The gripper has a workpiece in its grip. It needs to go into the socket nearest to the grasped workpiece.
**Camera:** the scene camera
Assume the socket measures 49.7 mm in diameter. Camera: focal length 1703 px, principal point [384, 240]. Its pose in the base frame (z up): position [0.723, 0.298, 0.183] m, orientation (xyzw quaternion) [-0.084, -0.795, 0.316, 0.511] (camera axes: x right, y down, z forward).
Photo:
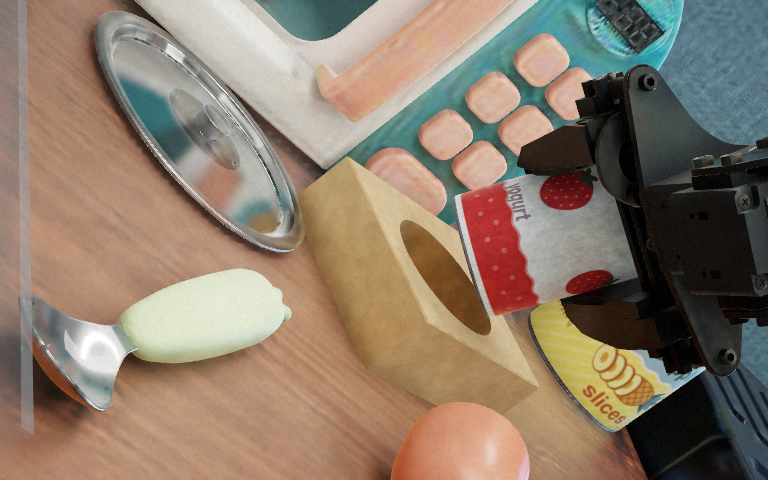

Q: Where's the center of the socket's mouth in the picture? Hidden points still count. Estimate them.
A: [446, 277]
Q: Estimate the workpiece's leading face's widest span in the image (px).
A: 127 px
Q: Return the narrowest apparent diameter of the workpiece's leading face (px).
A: 9 px
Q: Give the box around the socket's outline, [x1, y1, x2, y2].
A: [400, 220, 490, 335]
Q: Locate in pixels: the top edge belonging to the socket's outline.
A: [403, 220]
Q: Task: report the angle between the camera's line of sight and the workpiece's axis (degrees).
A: 86°
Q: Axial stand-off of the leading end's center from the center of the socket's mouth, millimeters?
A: 11 mm
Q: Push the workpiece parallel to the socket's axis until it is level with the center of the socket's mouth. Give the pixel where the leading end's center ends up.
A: [444, 276]
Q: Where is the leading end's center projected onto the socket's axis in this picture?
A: [471, 258]
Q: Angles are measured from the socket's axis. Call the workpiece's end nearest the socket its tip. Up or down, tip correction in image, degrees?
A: Down 21°
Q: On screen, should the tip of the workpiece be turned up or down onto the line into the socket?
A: down
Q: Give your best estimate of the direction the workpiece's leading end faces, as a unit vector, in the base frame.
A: [0.29, -0.27, -0.92]
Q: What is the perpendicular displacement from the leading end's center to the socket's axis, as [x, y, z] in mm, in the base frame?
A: [-1.0, 0.0, 0.0]
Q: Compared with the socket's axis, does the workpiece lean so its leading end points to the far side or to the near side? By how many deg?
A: near side, 10°
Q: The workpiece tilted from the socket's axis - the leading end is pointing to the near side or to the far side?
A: near side
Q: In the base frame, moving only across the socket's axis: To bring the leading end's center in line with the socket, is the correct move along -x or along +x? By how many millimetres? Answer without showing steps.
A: -x, 1 mm
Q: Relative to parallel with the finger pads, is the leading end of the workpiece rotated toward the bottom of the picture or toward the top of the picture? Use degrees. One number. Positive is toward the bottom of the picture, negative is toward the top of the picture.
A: 0
